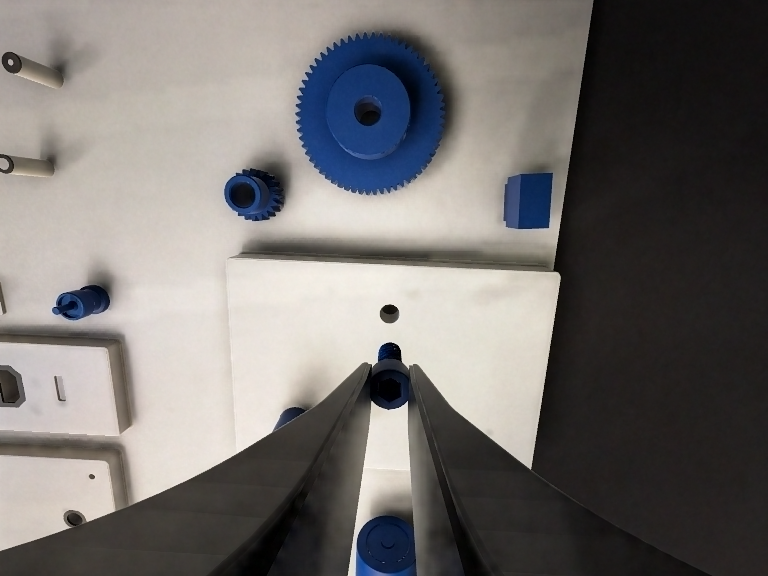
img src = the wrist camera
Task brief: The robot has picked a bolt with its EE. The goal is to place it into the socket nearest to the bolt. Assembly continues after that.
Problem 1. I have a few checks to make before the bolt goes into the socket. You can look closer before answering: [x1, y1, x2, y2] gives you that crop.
[340, 270, 460, 390]
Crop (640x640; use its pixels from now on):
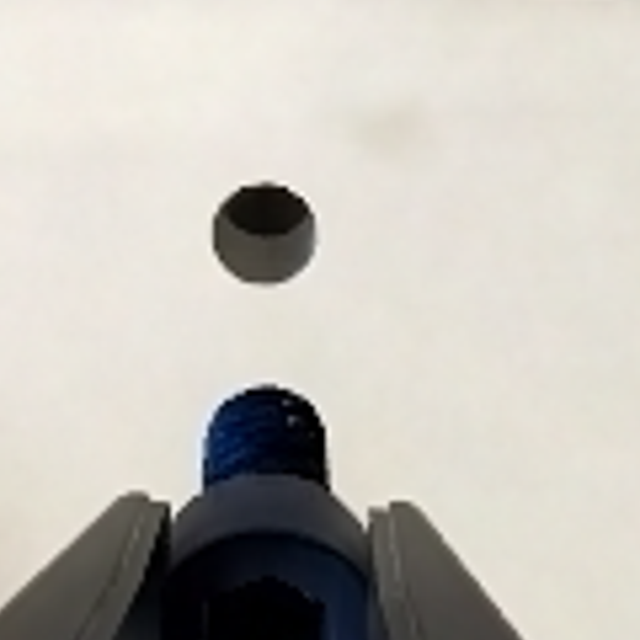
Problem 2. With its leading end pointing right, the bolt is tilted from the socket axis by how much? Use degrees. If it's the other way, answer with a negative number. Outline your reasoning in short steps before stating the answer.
Leading end at (265, 439)
20 mm back along its center line: (265, 571)
If it were straight, that would be at (261, 574)
The difference has a component of 3.6 px right
At about 17.08 px/mm, that's 3.6 / 17.08 = 0.2 mm
Its tail end leans asin(0.2 / 20) = 1° that way, so its leading end points left
Final answer: -1
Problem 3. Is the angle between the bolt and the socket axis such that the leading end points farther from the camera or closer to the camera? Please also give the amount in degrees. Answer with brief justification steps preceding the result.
If it were straight, the bolt would be seen about 23° from end-on
It's seen about 22° from end-on
Its tail end leans 23 - 22 = 1° closer to the camera, so its leading end points farther from the camera
Final answer: 1° farther
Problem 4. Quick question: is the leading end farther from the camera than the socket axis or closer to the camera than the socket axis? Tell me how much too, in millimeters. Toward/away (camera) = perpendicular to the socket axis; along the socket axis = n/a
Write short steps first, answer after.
Leading end at (265, 439), socket at (264, 234)
Gap along the axis ≈ 33.9 mm
Pushed straight in, it lands at (270, 283)
Its miss has a component of 49.1 px farther from the camera
Scale that way ≈ 11.11 px/mm
Offset = 49.1 / 11.11 = 4.4 mm
Final answer: 4.4 mm farther
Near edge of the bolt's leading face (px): (267, 381)
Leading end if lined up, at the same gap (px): (258, 378)
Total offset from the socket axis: 4.5 mm
